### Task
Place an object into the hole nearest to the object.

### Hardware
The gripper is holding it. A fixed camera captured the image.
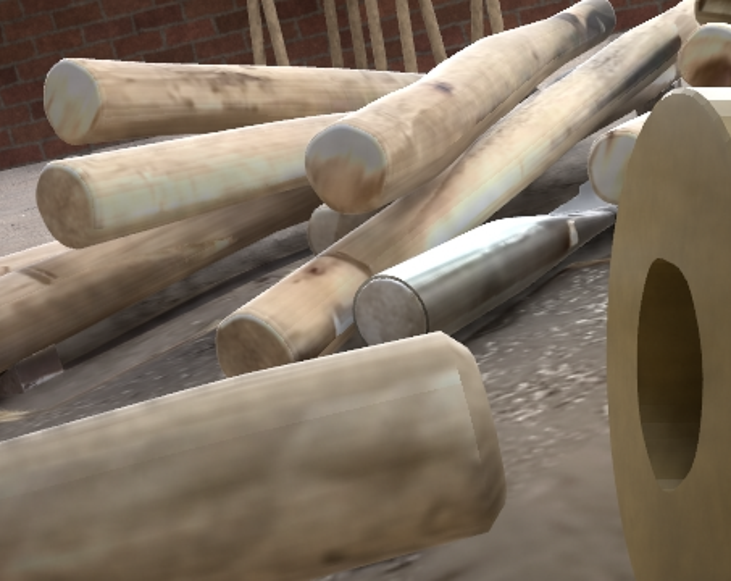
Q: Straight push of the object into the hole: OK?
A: Not yet. Swing the object's back end 14° toward the top of the picture and 3° away from the viewer, pivoting on its leading end. Move the object 8 mm toward the top of the picture and 19 mm toward the viewer. Then slide it straight in.
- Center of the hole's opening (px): (665, 371)
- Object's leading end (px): (488, 422)
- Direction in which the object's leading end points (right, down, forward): [0.96, -0.23, 0.18]
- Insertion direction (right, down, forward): [0.99, 0.00, 0.11]
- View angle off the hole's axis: 74°
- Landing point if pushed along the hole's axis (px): (639, 419)
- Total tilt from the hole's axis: 14°
